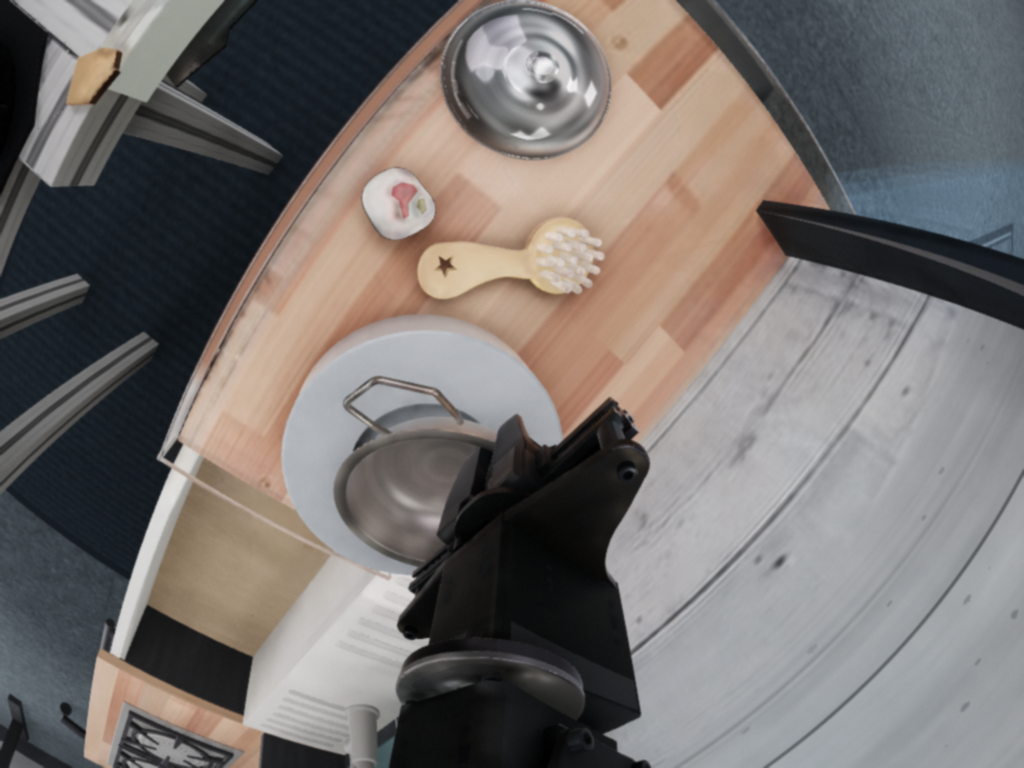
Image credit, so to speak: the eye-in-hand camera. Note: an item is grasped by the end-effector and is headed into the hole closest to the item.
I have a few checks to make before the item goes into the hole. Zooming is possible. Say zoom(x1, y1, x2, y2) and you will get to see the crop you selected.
zoom(270, 270, 590, 590)
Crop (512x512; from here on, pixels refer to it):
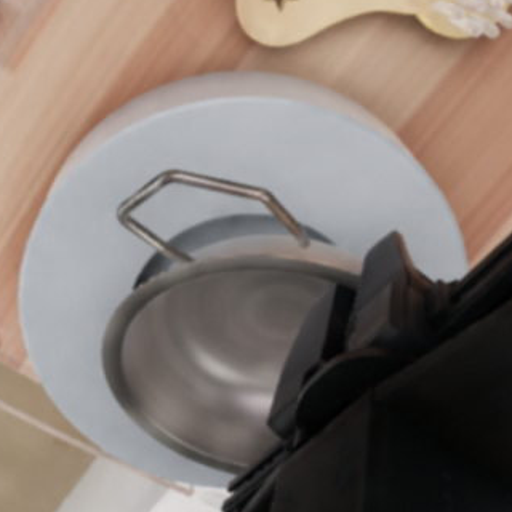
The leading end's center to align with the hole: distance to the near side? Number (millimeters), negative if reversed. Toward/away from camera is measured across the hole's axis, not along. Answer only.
-12.8
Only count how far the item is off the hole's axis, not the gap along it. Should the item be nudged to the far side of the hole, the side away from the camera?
Yes
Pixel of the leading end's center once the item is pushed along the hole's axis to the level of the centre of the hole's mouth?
(278, 283)
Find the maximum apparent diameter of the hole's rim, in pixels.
239
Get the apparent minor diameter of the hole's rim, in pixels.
202
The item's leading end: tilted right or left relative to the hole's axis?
Right
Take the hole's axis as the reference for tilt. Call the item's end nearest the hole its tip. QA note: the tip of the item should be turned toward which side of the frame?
Left
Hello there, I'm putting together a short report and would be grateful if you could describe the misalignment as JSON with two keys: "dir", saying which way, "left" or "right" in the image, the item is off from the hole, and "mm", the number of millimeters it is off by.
{"dir": "right", "mm": 11.7}
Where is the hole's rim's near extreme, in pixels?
(227, 215)
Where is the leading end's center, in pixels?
(284, 311)
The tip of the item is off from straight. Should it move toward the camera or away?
away
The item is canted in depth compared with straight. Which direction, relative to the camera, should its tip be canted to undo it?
Away from the camera
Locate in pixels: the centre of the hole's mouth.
(248, 323)
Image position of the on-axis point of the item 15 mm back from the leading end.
(280, 349)
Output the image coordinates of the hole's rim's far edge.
(268, 415)
